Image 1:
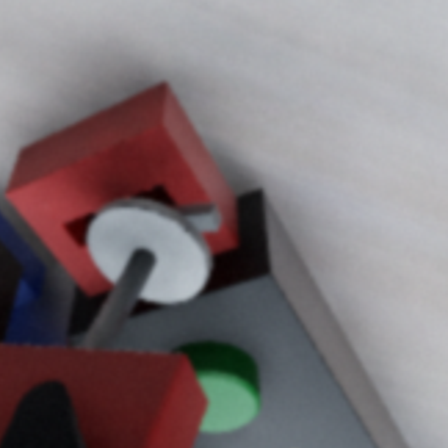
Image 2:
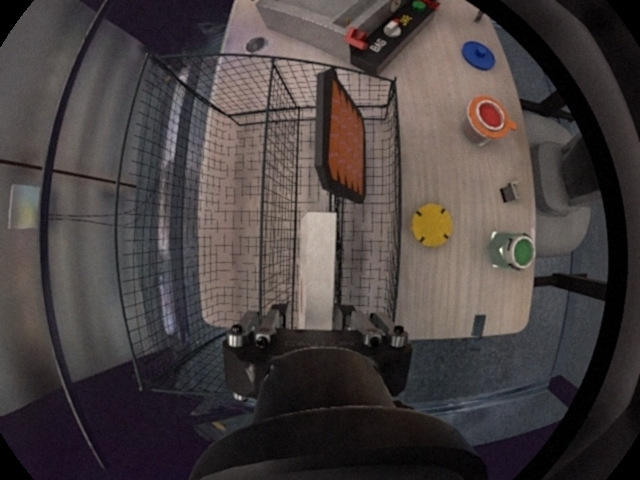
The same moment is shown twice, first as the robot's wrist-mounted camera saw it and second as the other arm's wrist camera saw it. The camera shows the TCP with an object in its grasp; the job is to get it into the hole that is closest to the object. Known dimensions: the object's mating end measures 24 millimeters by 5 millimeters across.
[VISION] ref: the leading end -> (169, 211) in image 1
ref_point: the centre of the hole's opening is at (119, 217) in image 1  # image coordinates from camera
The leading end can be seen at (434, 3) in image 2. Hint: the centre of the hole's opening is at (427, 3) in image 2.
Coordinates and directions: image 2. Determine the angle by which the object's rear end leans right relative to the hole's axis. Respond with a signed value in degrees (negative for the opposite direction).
-13
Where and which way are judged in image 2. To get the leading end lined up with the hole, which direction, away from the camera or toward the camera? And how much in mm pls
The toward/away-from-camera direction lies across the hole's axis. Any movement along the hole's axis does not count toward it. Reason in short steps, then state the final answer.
Image 2: leading end at (434, 3), hole at (427, 3)
Image 1: leading end at (169, 211), hole at (119, 217)
Let g be the gap along the axis, d the offset away from image 2's camera, and s the offset to the right in image 2
s ≈ 14.9 mm
In image 2 it looks 5.1 mm out along the axis: 0.81 g + 0.59 d - 0.01 s = 5.1
In image 1 it looks -2.8 mm out along the axis: 0.65 g - 0.44 d - 0.62 s = -2.8
Solving: g = 8.3 mm, d = -2.4 mm
Answer: 2.4 mm away
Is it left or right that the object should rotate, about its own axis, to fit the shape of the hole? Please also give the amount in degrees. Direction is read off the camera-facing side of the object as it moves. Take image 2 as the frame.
7 degrees right
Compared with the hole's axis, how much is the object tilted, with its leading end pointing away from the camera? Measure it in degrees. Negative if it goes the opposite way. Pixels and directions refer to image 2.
-12
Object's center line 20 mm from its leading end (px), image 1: (135, 274)
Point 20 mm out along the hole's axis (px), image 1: (110, 277)
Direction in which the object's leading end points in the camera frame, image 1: [0.43, -0.62, 0.65]
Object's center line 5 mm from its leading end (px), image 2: (434, 1)
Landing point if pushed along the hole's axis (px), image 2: (434, 5)
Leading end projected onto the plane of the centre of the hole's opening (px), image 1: (171, 187)
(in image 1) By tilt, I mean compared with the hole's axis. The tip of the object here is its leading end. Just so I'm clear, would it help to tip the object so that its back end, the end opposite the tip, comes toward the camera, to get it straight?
Yes
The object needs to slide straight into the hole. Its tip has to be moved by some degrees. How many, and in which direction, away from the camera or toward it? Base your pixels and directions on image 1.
3 degrees, away from the camera.
